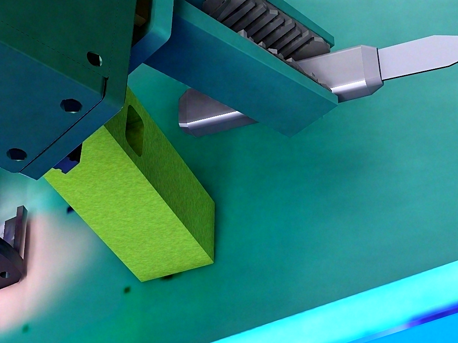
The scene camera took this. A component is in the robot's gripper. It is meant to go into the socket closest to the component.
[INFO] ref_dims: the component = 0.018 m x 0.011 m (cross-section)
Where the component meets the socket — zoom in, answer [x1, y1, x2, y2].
[90, 40, 240, 190]
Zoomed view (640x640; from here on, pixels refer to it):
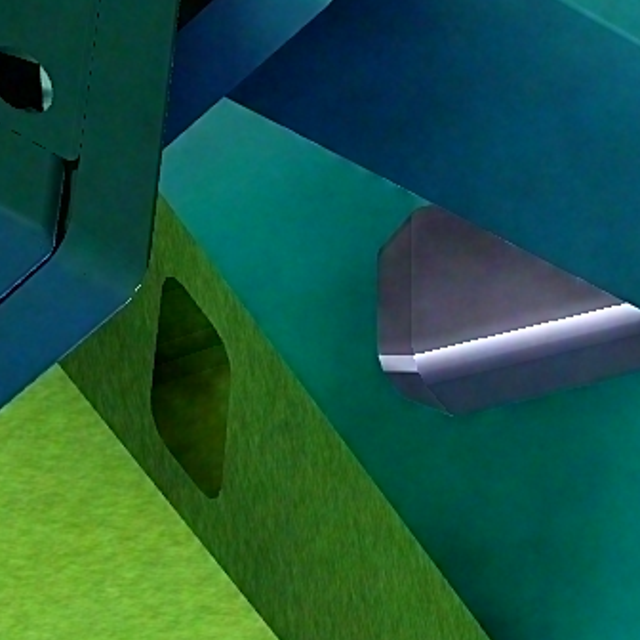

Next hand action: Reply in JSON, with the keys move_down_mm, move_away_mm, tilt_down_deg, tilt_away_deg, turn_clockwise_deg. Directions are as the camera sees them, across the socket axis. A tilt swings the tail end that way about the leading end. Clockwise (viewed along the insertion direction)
{"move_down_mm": -0.1, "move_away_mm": 3.7, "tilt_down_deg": -3, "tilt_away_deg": 0, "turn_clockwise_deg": 10}
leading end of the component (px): (395, 322)
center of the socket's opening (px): (191, 387)
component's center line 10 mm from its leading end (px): (499, 296)
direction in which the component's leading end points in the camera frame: [-0.93, 0.21, 0.32]
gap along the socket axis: 22 mm
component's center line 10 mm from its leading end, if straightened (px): (497, 289)
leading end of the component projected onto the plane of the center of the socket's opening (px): (176, 392)
